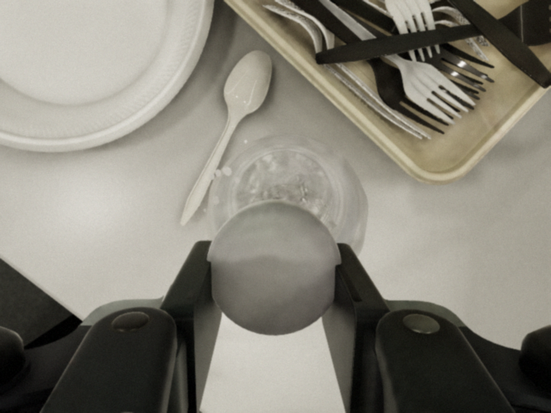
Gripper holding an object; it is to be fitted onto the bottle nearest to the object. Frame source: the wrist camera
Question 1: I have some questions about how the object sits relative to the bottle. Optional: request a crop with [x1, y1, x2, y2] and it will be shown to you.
[140, 140, 360, 360]
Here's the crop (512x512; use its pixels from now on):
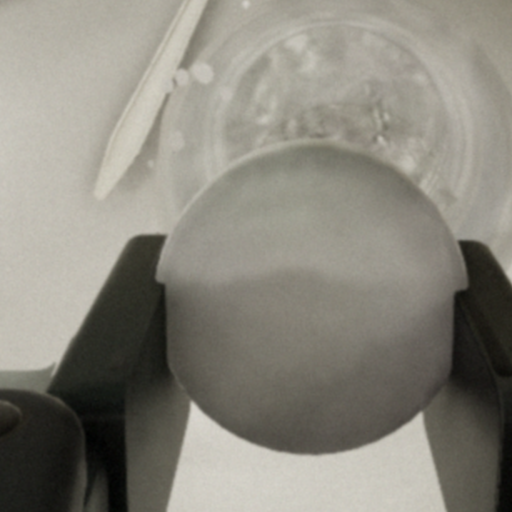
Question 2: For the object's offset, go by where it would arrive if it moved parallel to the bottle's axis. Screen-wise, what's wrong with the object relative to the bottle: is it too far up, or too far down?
It's too far down on the screen.
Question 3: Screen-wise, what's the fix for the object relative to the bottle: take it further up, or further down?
Take it further up on the screen.
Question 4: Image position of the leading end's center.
(312, 276)
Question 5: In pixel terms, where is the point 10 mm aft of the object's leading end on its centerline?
(311, 300)
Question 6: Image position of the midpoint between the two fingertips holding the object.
(309, 326)
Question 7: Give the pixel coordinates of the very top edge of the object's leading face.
(312, 137)
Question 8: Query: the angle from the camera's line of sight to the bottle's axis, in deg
9
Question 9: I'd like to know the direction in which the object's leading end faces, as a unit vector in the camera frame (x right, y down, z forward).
[0.00, -0.09, 1.00]
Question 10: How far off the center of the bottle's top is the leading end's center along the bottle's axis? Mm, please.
Unclear from nearly end-on: roughly 0 to 5 mm. A side view would settle it.
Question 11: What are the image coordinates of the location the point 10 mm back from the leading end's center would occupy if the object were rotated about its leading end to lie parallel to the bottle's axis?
(310, 300)
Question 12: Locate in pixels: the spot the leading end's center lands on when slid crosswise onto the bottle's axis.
(348, 224)
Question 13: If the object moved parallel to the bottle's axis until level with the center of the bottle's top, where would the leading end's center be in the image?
(312, 272)
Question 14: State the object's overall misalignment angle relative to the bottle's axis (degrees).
1
